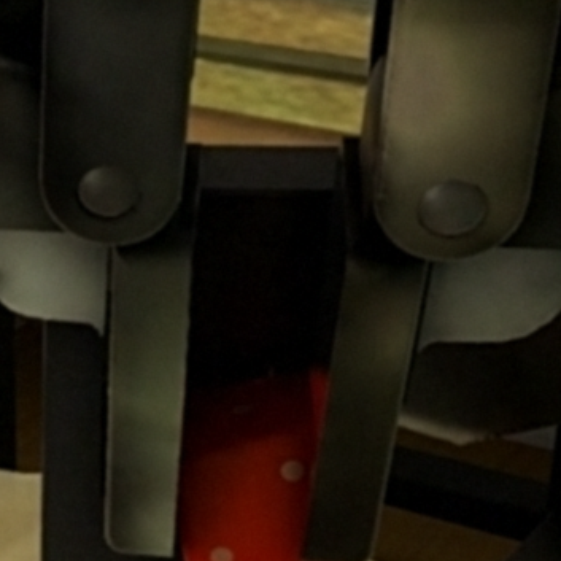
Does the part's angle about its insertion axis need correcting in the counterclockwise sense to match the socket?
No.

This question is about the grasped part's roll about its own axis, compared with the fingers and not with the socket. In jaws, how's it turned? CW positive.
-15°

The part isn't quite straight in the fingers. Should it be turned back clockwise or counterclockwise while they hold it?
It should be turned back clockwise, 15 degrees.

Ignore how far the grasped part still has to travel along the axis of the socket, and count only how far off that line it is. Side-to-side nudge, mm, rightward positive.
-8 mm

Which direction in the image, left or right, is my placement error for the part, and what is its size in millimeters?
Right, 8 mm
